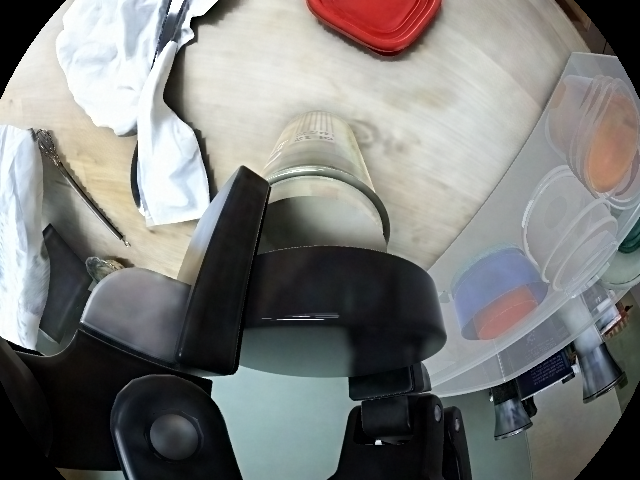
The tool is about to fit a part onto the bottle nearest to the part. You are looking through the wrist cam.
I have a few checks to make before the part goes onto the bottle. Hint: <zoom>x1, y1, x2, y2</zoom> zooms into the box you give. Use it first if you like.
<zoom>90, 70, 470, 450</zoom>
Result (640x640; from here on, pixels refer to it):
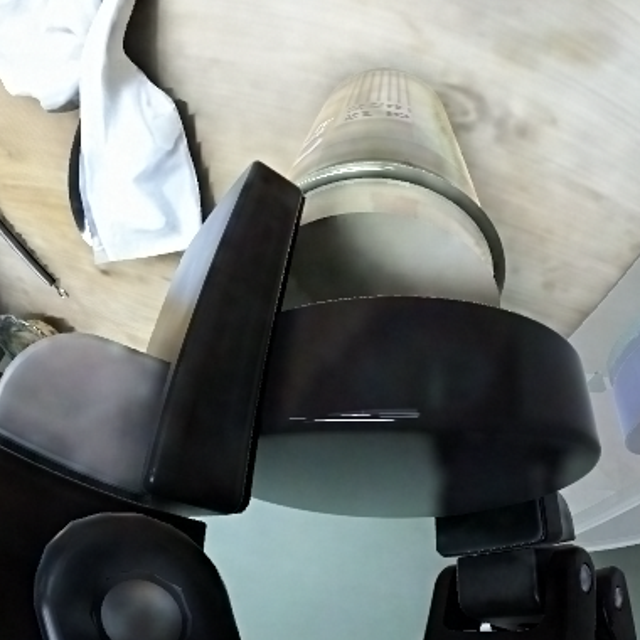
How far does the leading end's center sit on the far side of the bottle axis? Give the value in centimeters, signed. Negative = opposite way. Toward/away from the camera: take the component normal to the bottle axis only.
-0.41
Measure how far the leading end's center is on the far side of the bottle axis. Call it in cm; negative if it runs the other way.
-0.41
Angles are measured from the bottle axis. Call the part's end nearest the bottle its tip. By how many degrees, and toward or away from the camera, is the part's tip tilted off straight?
8.2 degrees, toward the camera.
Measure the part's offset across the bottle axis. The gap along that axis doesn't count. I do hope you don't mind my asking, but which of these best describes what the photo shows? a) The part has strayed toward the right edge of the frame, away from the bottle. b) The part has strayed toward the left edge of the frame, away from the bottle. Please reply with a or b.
a
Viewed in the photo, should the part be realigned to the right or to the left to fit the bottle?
Left
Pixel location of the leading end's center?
(396, 410)
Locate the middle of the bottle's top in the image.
(371, 323)
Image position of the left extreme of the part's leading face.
(219, 400)
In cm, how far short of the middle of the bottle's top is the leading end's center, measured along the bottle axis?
1.98 cm
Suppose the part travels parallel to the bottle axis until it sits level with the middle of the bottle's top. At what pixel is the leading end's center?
(395, 307)
